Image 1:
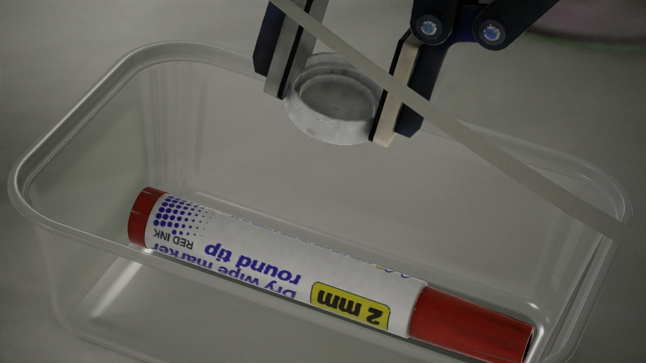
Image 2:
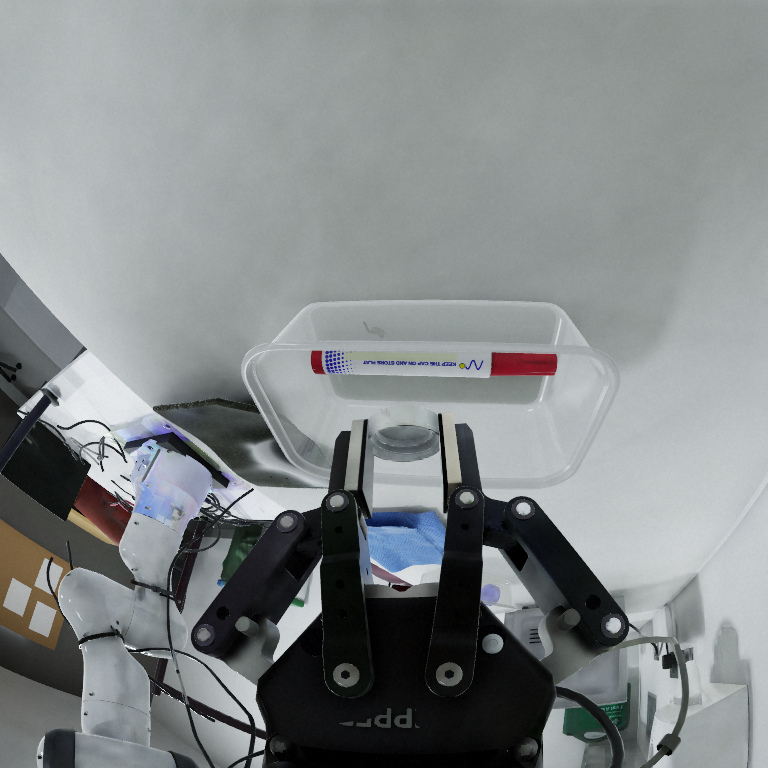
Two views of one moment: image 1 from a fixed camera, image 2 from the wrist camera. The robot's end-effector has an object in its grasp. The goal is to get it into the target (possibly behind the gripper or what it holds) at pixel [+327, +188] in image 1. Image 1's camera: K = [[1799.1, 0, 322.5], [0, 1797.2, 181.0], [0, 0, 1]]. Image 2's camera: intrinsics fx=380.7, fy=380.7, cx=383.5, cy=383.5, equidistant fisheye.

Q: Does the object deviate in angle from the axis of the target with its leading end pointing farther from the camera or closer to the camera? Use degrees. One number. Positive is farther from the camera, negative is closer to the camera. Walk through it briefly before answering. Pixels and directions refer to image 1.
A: If it were straight, the object would be seen about 57° from end-on
It's seen about 50° from end-on
Its tail end leans 57 - 50 = 7° closer to the camera, so its leading end points farther from the camera
Answer: 7
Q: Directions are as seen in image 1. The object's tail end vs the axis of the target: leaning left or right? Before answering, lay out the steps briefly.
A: Leading end at (335, 110)
10 mm back along its center line: (341, 85)
If it were straight, that would be at (339, 82)
The difference has a component of 3.0 px right
At about 3.3 px/mm, that's 3.0 / 3.3 = 0.9 mm
Its tail end leans asin(0.9 / 10) = 5° that way, so its leading end points left
Answer: Right
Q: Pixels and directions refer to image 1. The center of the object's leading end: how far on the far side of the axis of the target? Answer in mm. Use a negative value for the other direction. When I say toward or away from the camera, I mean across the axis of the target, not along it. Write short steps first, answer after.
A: Image 1: leading end at (335, 110), target at (327, 188)
Image 2: leading end at (404, 424), target at (427, 434)
Let g be the gap along the axis, d the offset away from image 1's camera, and s the offset to the right in image 1
s ≈ -1.1 mm
In image 1 it looks 24.1 mm out along the axis: 0.81 g + 0.58 d = 24.1
In image 2 it looks -3.0 mm out along the axis: 0.82 g - 0.53 d - 0.21 s = -3.0
Solving: g = 12.0 mm, d = 24.7 mm
Answer: 24.7
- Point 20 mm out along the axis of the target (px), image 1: (335, 133)
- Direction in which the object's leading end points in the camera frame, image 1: [-0.19, 0.71, 0.68]
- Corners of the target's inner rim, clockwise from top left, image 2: (232, 351), (627, 357), (563, 487), (300, 475)
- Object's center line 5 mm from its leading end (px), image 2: (404, 435)
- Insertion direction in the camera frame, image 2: [0.14, -0.74, 0.66]
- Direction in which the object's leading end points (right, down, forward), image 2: [0.01, -0.79, 0.61]
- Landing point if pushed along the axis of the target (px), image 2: (406, 403)
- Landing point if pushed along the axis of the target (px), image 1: (330, 142)
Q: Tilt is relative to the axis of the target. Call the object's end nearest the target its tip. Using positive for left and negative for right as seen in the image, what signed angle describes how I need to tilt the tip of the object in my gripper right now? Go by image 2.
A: -8°
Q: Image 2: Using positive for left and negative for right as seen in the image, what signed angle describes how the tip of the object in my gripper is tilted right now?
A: 8°
